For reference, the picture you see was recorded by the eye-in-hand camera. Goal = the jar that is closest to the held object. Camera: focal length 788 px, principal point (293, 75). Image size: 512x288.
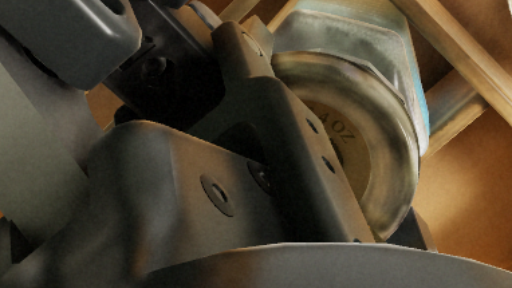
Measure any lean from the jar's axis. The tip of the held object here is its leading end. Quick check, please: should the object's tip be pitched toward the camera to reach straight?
No

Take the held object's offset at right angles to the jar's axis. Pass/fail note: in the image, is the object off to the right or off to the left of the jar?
Off to the left

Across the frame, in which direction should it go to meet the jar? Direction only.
right
